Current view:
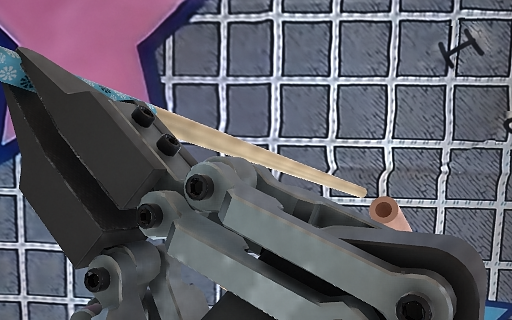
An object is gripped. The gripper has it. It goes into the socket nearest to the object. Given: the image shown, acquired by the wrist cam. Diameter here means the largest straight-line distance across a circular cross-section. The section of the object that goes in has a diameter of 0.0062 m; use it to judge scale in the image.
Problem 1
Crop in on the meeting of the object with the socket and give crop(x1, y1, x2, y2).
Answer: crop(300, 140, 400, 240)
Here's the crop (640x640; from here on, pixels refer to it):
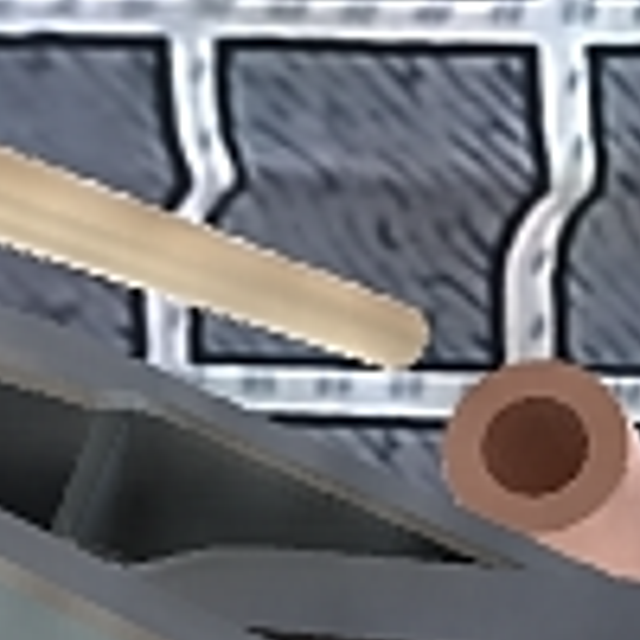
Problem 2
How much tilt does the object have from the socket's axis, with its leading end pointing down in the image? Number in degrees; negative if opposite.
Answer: -10
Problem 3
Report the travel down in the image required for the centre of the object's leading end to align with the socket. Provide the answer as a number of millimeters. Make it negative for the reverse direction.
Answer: 4.4
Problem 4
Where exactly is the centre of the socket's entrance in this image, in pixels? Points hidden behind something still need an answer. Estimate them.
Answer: [534, 446]
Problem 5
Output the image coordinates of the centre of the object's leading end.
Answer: [402, 338]
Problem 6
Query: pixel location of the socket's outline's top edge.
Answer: [529, 396]
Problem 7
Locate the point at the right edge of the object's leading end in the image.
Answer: [433, 331]
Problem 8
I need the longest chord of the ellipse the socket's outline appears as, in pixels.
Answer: 109 px
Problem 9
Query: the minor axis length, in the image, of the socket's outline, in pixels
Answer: 99 px
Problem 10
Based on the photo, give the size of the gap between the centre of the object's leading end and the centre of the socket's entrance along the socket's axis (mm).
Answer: 18.6 mm
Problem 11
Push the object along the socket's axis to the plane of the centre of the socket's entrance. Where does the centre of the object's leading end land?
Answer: [452, 412]
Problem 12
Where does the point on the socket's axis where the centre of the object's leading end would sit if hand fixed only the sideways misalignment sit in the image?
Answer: [488, 372]
